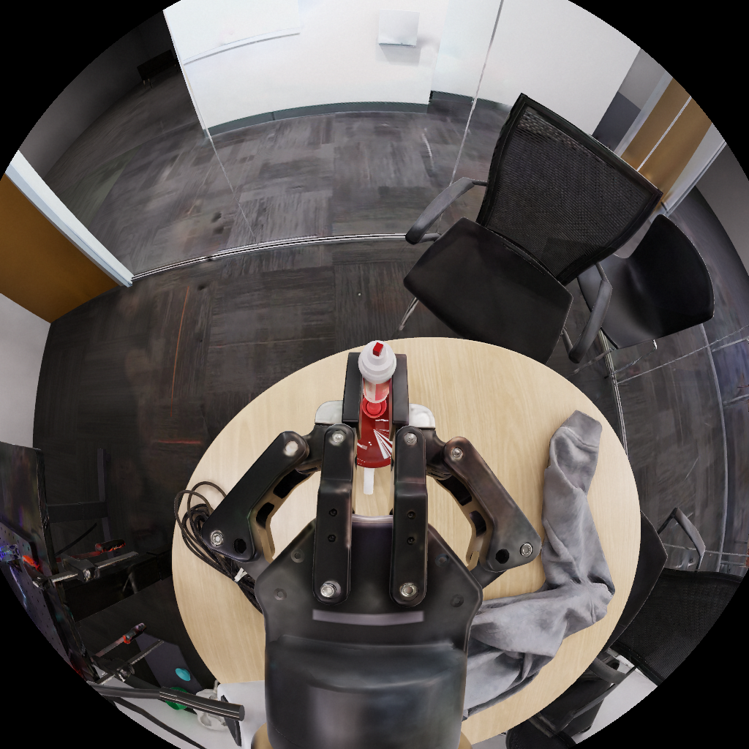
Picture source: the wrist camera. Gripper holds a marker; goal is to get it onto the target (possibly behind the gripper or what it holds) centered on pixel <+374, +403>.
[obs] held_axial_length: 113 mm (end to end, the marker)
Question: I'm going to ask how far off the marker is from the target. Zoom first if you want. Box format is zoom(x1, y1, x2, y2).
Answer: zoom(320, 330, 420, 430)
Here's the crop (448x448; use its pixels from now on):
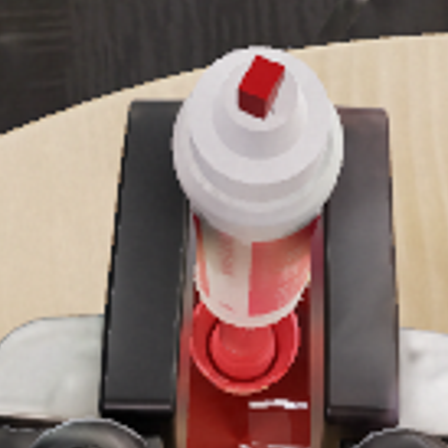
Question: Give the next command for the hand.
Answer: Swing the marker's top 4° toward the top of the picture, pivoting on its leading end. Shift the marker 0.09 cm to the left and 0.91 cm toward the bottom of the picture. Then guide it straight on.
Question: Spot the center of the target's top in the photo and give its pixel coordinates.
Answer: (244, 330)
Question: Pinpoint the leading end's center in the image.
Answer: (250, 274)
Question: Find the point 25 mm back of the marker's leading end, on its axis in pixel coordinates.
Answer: (251, 249)
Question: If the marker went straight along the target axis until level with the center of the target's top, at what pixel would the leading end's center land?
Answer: (250, 276)
